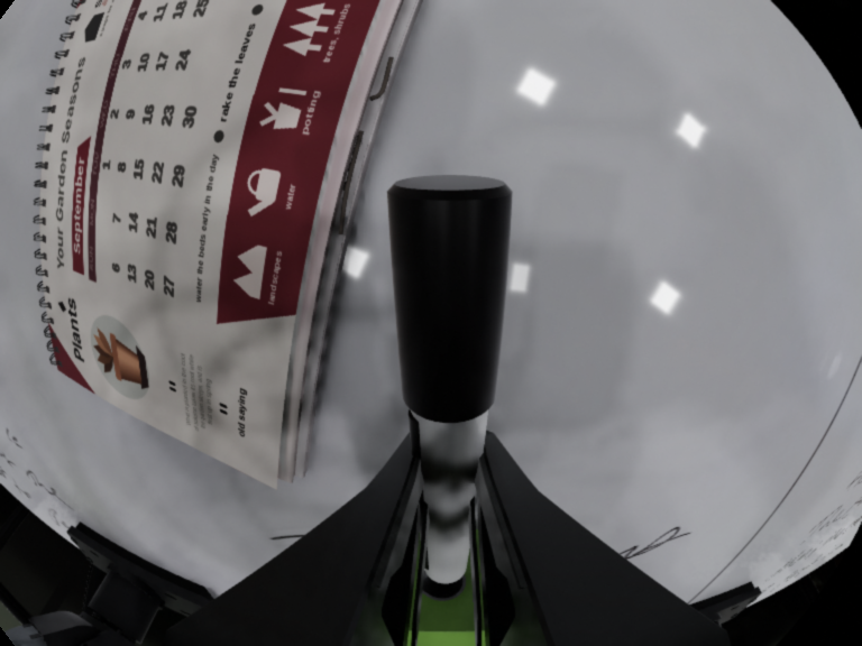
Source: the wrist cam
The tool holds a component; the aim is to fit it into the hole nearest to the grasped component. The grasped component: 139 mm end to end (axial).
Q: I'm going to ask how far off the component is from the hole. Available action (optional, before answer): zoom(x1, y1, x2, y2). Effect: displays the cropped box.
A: zoom(350, 440, 530, 620)
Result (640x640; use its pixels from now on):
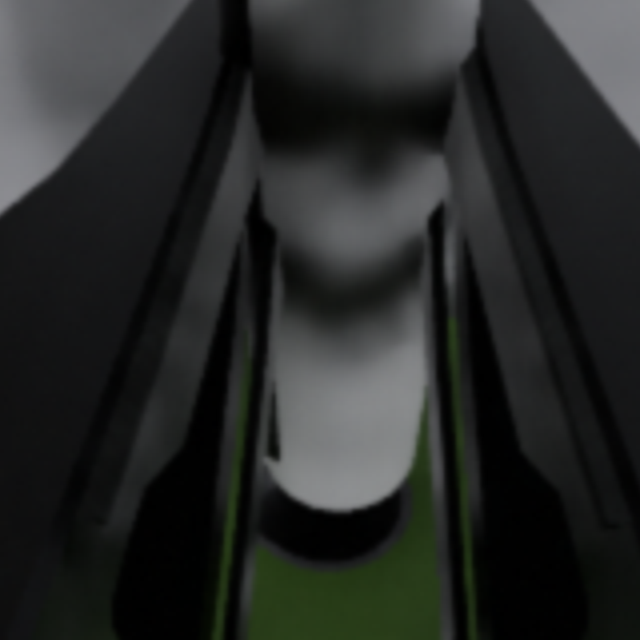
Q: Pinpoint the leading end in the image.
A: (339, 449)
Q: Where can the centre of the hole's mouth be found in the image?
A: (325, 502)
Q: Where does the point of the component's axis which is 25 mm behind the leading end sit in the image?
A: (342, 362)
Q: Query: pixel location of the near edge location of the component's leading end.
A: (338, 514)
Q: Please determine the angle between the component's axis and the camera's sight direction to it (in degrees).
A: 21
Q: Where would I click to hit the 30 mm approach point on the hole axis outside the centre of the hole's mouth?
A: (326, 379)
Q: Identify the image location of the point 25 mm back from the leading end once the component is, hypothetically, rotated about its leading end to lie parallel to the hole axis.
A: (341, 332)
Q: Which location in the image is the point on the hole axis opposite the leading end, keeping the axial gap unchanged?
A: (326, 450)
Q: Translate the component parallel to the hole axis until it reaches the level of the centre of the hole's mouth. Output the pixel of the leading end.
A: (338, 502)
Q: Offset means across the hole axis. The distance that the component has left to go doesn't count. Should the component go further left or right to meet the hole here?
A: left
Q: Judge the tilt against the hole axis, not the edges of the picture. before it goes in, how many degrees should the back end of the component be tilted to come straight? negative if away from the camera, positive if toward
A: -8°
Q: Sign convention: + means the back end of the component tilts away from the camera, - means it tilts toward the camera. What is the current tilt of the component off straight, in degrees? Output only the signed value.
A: -8
